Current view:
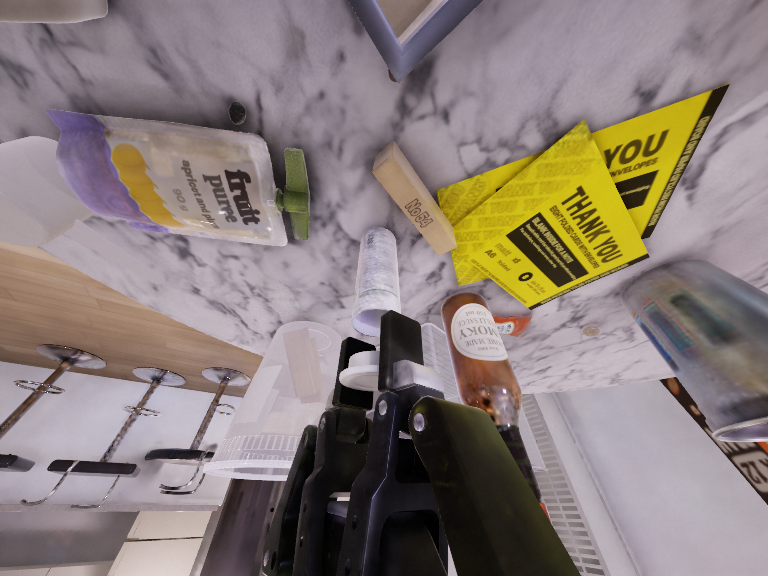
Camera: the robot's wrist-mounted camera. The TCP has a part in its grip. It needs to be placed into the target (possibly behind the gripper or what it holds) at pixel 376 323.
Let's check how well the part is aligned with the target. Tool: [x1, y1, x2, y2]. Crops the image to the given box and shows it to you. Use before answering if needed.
[300, 280, 440, 420]
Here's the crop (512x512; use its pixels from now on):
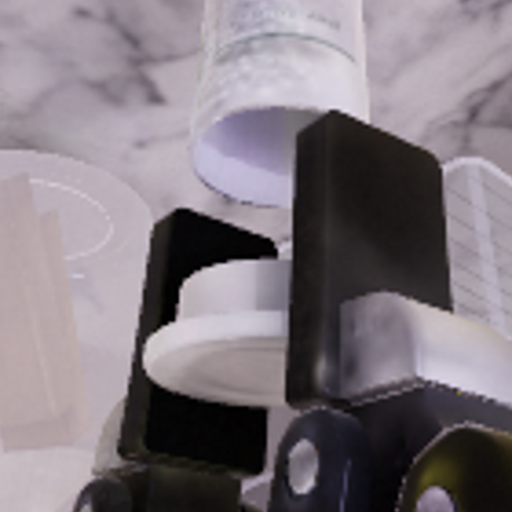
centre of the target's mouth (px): (279, 159)
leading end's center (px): (276, 296)
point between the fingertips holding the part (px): (285, 184)
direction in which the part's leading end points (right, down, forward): [0.01, -0.80, 0.61]
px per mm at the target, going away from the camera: 3.5
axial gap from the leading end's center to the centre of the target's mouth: 24 mm
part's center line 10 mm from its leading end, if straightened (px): (274, 366)
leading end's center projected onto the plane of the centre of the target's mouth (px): (280, 157)
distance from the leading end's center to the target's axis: 1 mm
